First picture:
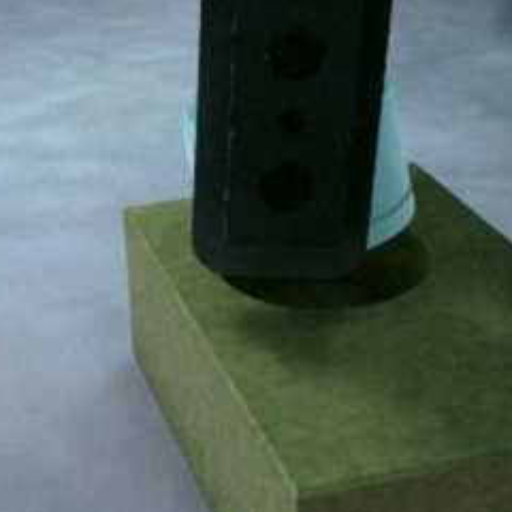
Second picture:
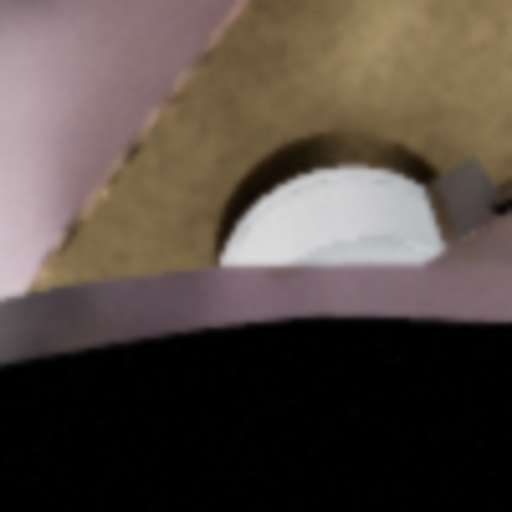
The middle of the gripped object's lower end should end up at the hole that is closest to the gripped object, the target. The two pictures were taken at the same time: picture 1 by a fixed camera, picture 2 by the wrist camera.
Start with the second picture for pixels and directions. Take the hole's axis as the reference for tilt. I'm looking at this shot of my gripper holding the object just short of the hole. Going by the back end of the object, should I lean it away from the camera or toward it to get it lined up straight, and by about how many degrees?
Toward the camera, 10°
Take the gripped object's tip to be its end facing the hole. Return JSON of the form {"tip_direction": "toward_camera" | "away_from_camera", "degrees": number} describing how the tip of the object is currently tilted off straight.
{"tip_direction": "toward_camera", "degrees": 10}
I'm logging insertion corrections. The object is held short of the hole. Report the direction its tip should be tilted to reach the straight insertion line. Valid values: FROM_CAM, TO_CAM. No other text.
FROM_CAM
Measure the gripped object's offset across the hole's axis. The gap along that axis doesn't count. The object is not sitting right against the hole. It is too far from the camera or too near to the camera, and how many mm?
Too far from the camera, by 2.1 mm.
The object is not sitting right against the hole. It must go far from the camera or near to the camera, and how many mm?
Near to the camera, by 2.1 mm.
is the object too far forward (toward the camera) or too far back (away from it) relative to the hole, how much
too far back, 2.1 mm
